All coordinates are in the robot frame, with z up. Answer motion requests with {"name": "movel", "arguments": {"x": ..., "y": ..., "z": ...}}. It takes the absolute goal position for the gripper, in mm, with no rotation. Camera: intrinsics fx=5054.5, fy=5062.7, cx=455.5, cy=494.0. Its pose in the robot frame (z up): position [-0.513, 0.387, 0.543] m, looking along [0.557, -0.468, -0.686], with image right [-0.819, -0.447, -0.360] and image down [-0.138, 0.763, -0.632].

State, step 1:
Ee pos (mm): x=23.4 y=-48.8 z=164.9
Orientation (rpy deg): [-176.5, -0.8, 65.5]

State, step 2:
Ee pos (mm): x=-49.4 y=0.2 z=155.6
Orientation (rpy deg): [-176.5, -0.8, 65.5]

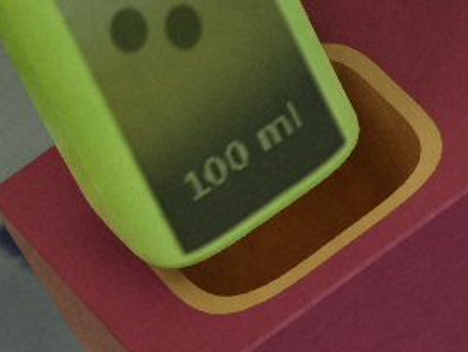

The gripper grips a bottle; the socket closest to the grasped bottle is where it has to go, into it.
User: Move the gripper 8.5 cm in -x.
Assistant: {"name": "movel", "arguments": {"x": -134.4, "y": 0.2, "z": 155.6}}
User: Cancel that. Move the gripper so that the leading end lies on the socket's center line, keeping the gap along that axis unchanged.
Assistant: {"name": "movel", "arguments": {"x": -56.8, "y": -1.3, "z": 155.6}}
